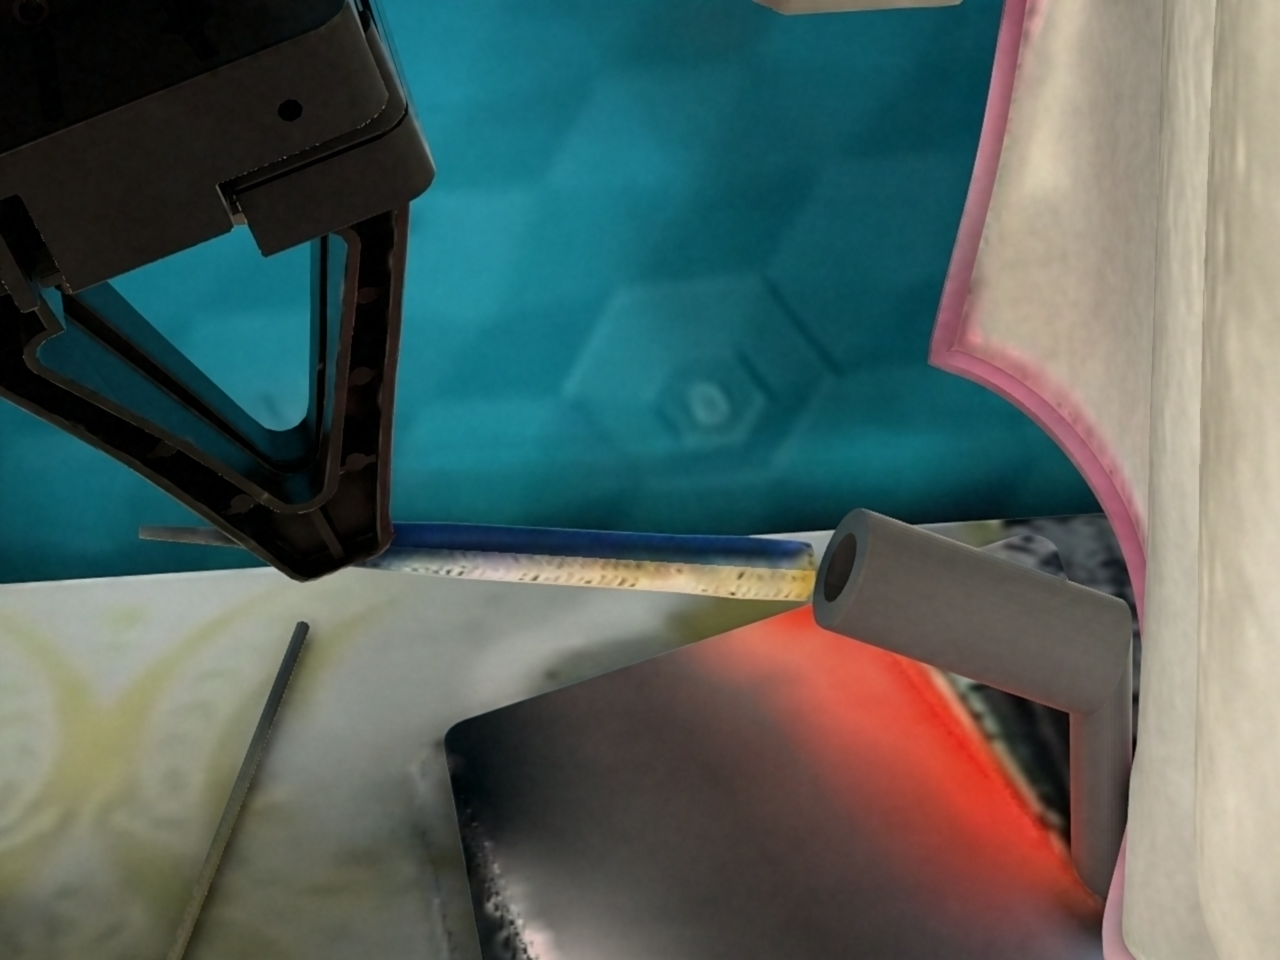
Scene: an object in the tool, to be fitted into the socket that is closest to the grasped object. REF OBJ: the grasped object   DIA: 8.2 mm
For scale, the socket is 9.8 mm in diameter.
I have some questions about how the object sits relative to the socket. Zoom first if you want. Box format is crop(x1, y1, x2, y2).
crop(580, 380, 910, 710)
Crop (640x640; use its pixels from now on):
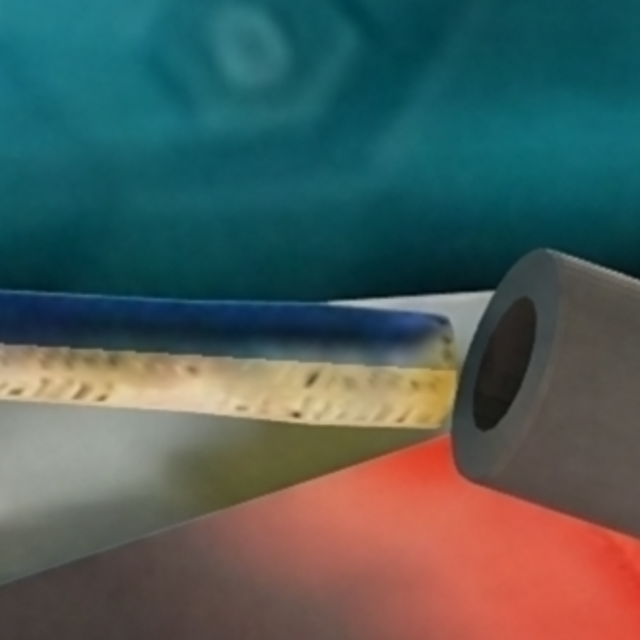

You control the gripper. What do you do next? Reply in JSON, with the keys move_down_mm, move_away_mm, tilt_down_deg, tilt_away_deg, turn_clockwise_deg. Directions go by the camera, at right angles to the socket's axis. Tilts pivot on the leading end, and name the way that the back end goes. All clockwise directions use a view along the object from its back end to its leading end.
{"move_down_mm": -1.9, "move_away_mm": -0.6, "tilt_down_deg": -15, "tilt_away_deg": -1, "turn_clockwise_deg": 0}

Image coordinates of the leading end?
(439, 370)

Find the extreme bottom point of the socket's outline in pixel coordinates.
(481, 432)

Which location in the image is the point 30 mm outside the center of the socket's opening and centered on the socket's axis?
(110, 227)

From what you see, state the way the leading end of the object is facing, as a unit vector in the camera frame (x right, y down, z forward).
[0.97, 0.06, 0.25]

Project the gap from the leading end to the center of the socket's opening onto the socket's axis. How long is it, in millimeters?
4.1 mm

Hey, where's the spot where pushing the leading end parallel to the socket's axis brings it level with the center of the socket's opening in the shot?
(492, 389)

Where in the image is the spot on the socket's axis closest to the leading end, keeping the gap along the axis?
(451, 345)

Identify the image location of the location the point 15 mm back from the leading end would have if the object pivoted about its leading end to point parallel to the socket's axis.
(243, 303)
